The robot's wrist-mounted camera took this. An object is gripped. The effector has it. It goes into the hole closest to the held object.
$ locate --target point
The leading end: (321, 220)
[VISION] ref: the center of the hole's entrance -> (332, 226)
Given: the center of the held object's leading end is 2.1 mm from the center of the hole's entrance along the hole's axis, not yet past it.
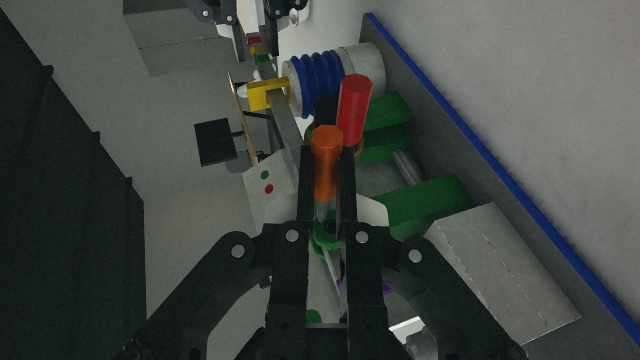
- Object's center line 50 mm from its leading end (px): (324, 171)
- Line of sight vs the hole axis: 27°
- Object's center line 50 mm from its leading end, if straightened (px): (327, 171)
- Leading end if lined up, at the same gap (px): (332, 225)
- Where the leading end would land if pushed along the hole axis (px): (320, 221)

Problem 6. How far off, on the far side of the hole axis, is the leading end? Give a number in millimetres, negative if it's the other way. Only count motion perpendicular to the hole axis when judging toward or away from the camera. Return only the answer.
2

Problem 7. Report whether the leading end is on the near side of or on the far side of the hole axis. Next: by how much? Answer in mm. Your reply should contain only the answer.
Far side, 2 mm
